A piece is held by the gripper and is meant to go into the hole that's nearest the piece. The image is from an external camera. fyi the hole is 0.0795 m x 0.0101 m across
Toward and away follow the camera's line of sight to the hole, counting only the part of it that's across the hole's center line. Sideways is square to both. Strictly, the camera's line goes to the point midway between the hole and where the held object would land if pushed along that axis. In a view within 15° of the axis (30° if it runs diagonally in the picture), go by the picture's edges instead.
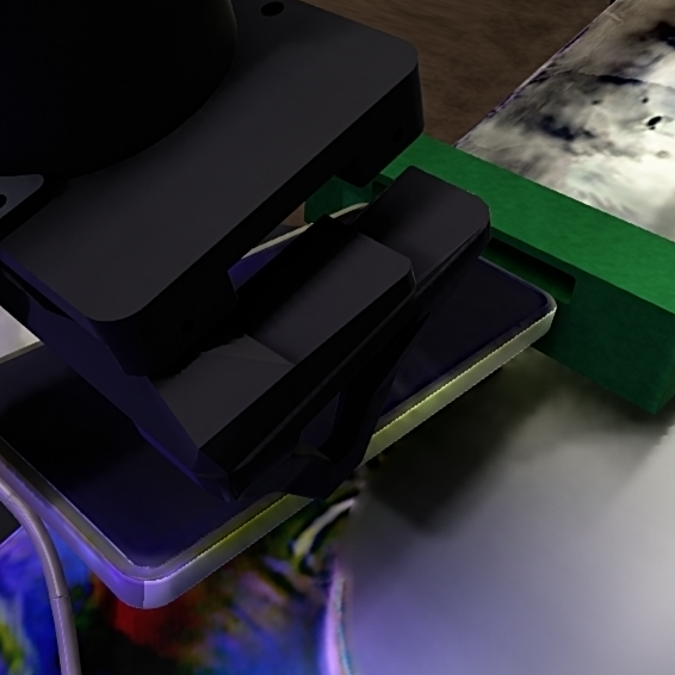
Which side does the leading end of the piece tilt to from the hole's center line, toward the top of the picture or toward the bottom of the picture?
Down
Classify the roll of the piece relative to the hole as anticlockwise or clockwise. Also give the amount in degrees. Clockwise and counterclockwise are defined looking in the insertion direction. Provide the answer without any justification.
Clockwise, 1°
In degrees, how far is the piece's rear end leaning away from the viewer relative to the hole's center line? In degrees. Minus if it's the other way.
-3
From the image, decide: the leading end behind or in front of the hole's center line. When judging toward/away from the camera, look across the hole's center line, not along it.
Behind
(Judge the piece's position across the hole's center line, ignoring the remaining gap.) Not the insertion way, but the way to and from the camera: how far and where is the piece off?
4.6 mm too far from the camera
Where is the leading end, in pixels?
(458, 256)
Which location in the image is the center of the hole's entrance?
(464, 238)
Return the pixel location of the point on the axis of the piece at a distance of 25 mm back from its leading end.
(411, 282)
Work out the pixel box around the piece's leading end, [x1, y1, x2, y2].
[374, 201, 556, 318]
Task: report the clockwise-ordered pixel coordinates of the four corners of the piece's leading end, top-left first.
(379, 201), (556, 293), (547, 318), (374, 224)
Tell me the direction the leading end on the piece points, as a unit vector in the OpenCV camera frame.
[0.71, -0.35, 0.61]
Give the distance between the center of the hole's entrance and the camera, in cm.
29.6 cm
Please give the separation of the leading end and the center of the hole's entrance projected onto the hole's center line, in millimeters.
1.9 mm
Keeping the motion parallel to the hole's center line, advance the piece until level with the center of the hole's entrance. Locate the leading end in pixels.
(462, 254)
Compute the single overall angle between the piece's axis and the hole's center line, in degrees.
4°
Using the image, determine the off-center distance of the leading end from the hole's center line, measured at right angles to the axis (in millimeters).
6.3 mm
